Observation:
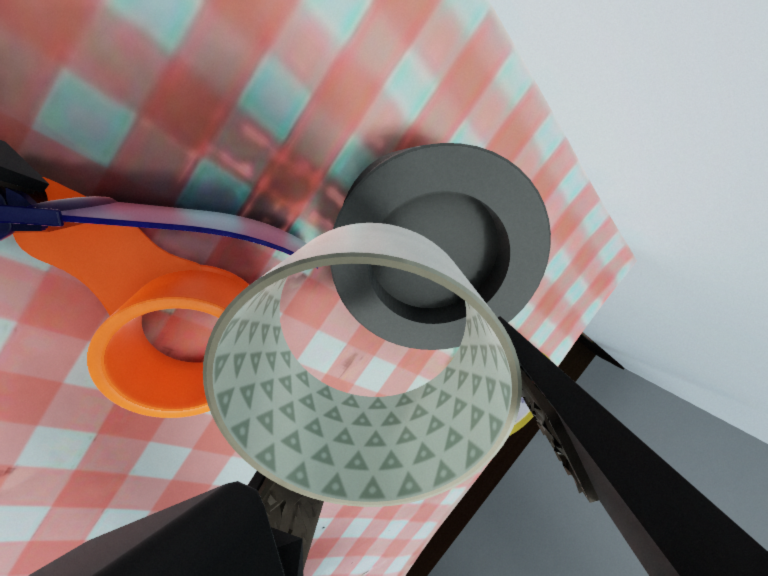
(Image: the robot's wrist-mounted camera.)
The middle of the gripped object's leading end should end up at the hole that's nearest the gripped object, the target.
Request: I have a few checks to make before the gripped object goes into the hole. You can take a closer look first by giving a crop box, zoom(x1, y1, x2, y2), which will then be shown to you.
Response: zoom(120, 50, 580, 510)
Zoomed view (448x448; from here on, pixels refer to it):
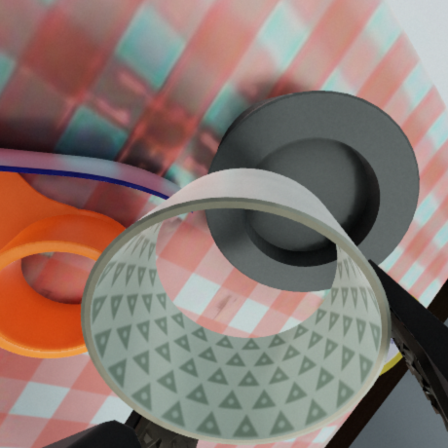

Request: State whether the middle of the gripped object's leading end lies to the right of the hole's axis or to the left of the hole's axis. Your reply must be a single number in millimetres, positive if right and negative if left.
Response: -35

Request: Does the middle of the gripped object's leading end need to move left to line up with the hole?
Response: No

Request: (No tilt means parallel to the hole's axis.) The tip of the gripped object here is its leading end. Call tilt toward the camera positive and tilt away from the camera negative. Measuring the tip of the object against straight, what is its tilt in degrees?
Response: -6°
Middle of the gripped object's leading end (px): x=245, y=266
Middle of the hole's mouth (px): x=309, y=209
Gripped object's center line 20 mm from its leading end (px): x=242, y=293
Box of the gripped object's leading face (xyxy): [150, 168, 342, 341]
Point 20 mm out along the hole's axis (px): x=314, y=223
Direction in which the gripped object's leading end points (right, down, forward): [0.03, -0.36, 0.93]
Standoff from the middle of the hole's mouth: 59 mm
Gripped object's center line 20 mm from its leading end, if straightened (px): x=242, y=298
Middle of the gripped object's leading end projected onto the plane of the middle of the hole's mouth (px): x=251, y=211
